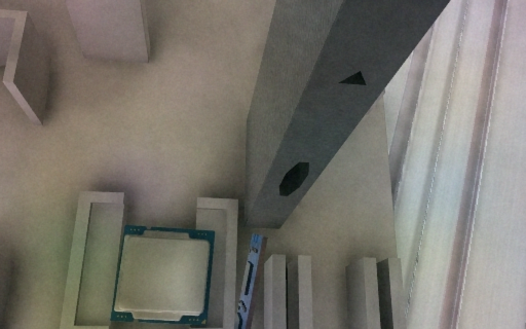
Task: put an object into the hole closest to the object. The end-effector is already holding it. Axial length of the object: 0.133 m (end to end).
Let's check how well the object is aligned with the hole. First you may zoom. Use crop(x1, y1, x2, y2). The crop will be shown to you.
crop(120, 49, 400, 329)
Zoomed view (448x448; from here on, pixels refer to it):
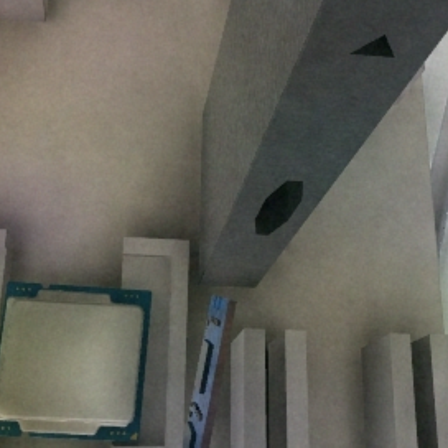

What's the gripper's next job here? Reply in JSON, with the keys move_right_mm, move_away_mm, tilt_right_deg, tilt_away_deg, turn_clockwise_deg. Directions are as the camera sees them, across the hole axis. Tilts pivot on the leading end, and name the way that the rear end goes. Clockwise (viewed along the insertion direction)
{"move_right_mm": 10.2, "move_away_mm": 8.9, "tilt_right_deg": 11, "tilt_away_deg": -12, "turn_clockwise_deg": 0}

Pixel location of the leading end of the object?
[222, 297]

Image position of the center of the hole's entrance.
[277, 210]

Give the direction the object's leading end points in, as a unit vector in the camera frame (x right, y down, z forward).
[0.19, -0.97, 0.13]

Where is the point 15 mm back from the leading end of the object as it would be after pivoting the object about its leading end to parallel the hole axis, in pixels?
[221, 383]

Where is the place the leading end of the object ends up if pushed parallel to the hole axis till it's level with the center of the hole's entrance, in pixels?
[224, 195]
